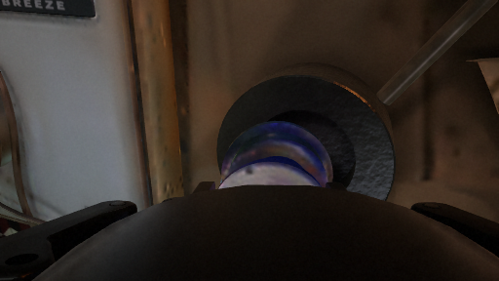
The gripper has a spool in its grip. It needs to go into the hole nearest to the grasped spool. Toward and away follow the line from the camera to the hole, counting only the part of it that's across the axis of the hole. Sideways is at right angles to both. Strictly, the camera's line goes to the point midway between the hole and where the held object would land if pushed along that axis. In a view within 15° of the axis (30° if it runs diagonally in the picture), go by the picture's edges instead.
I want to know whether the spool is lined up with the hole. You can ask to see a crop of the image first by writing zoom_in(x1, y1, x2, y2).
zoom_in(150, 61, 370, 281)
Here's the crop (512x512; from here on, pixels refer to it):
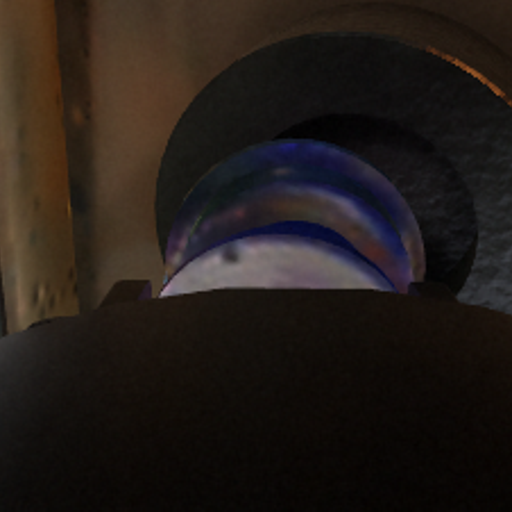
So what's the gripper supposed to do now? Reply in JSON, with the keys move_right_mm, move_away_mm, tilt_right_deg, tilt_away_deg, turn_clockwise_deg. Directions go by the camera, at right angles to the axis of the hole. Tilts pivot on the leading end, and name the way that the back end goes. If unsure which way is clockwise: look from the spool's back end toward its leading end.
{"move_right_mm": 8.4, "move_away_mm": -4.0, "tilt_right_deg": -10, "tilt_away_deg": 11, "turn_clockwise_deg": 0}
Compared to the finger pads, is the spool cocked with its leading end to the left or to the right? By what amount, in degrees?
right, 1°
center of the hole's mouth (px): [347, 239]
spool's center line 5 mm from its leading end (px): [289, 280]
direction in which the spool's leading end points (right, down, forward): [0.07, -0.26, 0.96]
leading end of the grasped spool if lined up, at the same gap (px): [332, 275]
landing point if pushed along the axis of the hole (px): [308, 237]
